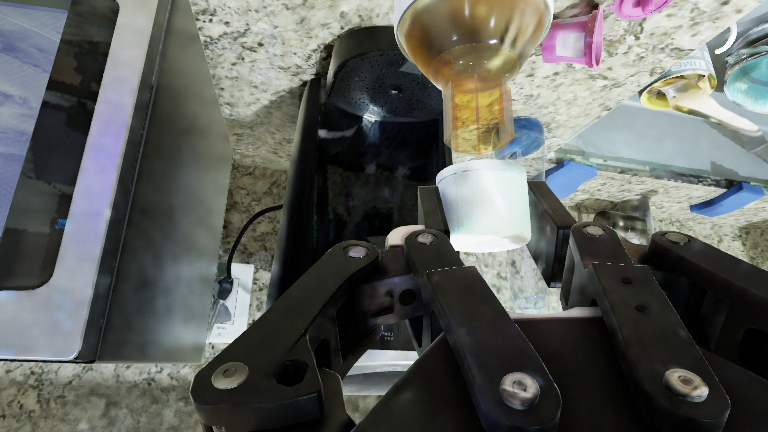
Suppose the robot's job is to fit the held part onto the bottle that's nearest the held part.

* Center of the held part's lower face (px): x=480, y=176
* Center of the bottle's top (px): x=478, y=139
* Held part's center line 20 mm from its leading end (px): x=482, y=230
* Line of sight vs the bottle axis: 63°
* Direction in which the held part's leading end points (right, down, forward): [0.03, -0.95, 0.30]
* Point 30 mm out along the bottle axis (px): x=482, y=212
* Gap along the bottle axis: 19 mm
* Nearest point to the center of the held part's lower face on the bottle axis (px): x=480, y=185
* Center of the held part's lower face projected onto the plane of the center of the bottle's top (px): x=477, y=129
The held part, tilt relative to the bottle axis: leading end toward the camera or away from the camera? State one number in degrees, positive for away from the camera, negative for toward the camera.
-1
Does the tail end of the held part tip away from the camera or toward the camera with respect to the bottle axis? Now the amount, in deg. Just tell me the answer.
Away, 1°
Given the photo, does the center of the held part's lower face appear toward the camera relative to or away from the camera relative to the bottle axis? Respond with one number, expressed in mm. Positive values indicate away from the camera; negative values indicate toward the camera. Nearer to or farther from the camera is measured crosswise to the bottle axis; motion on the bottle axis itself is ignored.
-8
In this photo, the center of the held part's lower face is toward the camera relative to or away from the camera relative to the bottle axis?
Toward
